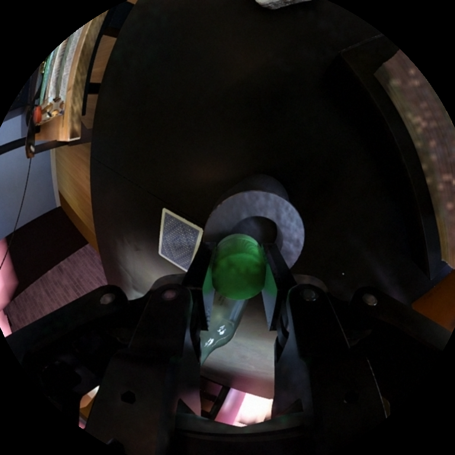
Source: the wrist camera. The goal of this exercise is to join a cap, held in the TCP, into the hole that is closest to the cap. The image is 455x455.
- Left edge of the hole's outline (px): (227, 247)
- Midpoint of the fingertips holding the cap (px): (238, 260)
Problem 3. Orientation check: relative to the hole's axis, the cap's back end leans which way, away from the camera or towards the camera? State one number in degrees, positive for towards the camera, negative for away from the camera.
+1.7
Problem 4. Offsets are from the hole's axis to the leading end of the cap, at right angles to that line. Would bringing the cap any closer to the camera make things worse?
No
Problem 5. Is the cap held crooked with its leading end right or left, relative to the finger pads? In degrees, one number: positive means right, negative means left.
-0.5
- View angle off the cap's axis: 27.5 degrees
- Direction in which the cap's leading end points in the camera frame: [0.04, -0.31, 0.95]
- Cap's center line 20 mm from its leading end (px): (238, 276)
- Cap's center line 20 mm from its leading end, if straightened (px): (239, 277)
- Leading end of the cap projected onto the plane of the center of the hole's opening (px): (238, 252)
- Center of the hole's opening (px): (255, 243)
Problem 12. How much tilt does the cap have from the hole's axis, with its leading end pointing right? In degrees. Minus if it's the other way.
+0.3
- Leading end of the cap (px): (238, 255)
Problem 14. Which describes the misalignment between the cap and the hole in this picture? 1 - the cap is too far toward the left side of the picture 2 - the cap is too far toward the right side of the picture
1
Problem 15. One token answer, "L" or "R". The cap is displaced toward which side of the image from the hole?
L
